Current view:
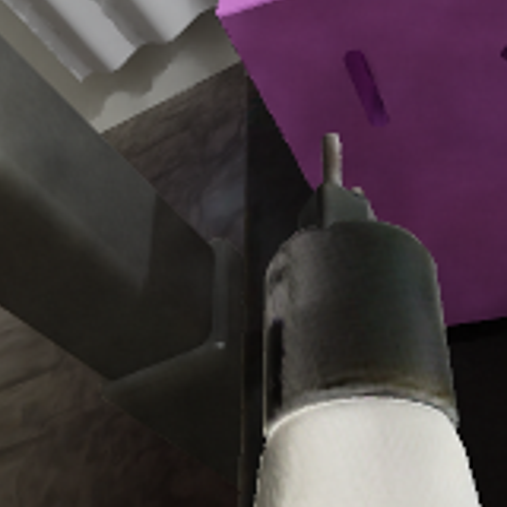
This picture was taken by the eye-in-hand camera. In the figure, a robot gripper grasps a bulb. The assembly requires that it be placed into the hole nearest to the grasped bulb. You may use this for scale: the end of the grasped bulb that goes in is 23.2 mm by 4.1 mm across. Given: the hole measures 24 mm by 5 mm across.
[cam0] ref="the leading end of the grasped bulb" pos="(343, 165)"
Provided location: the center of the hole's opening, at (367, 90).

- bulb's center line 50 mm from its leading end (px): (357, 366)
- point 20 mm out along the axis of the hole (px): (366, 149)
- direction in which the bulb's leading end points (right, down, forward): [-0.03, -0.79, 0.61]
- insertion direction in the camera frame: [0.06, -0.77, 0.64]
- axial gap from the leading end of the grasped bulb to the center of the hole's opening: 19.8 mm
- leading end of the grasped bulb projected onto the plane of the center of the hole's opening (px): (346, 107)
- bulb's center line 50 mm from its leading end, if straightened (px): (335, 361)
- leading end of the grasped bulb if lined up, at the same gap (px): (366, 148)

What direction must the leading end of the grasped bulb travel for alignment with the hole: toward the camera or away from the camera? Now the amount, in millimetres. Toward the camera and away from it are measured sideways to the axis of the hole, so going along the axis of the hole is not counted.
toward, 5.3 mm

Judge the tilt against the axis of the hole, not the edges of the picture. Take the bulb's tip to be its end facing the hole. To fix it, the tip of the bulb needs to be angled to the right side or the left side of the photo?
It needs to be angled to the right side.

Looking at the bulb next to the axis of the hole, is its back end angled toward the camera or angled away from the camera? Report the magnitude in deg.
away, 2 degrees

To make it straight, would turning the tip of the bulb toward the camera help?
No
